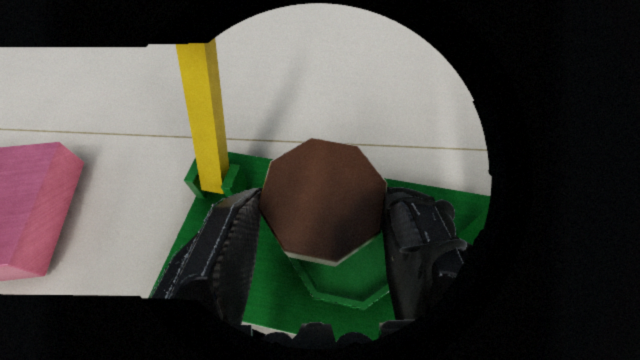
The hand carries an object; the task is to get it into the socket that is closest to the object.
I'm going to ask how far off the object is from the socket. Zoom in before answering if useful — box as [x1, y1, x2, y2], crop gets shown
[150, 70, 440, 360]
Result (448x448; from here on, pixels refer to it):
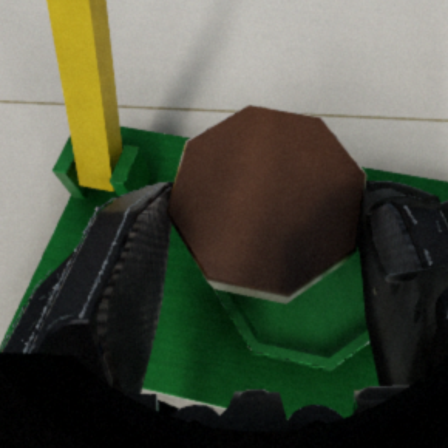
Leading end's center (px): [267, 213]
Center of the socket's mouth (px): [307, 268]
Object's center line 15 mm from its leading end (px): [267, 196]
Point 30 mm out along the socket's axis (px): [315, 229]
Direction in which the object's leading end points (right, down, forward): [0.01, 0.35, 0.94]
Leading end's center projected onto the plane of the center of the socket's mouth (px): [267, 247]
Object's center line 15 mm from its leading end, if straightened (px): [267, 186]
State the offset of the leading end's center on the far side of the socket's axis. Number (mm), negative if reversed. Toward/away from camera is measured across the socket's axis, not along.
+5.2
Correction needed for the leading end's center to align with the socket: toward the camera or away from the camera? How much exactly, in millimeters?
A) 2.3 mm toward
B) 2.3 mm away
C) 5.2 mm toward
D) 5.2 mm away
C
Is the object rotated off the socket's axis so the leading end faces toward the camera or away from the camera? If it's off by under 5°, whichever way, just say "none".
Away
